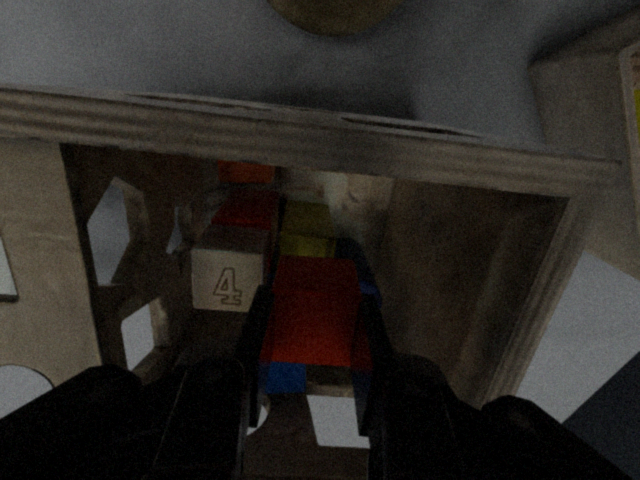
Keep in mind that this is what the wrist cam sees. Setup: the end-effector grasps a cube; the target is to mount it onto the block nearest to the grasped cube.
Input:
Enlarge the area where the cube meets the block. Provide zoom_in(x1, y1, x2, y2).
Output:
zoom_in(170, 160, 390, 380)
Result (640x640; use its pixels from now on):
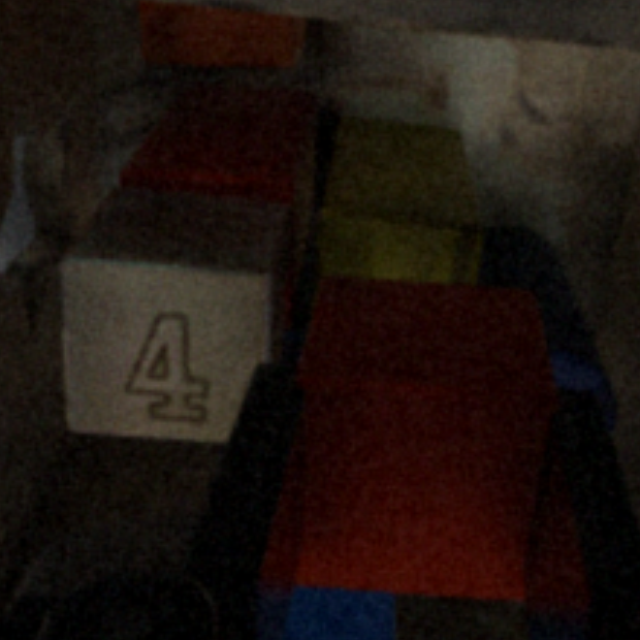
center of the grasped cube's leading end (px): (422, 372)
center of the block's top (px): (394, 292)
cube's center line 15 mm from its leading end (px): (419, 436)
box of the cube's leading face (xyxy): [316, 271, 537, 464]
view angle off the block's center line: 27.3°
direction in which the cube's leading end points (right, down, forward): [0.01, -0.39, 0.92]
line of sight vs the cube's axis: 31.3°
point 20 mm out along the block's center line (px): (394, 351)
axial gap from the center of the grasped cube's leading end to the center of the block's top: 3.47 cm
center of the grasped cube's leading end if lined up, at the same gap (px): (394, 406)
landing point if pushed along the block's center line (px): (416, 264)
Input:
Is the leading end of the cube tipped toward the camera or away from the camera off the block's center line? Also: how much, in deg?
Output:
away, 0.9°
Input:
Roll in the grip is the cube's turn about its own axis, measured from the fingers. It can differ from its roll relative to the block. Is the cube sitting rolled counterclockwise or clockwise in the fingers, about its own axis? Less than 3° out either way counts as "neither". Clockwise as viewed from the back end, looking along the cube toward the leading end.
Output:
neither
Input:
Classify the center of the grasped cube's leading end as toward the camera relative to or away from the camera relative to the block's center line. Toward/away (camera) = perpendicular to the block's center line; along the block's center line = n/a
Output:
toward
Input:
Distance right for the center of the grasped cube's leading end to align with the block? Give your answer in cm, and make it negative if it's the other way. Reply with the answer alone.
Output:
-0.40
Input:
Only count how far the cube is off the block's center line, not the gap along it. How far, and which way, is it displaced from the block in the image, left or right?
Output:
4.0 mm right
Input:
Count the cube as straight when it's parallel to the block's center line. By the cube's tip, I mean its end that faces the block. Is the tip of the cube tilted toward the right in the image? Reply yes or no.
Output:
yes
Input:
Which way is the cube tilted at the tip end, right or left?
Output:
Right
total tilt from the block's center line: 3.2°
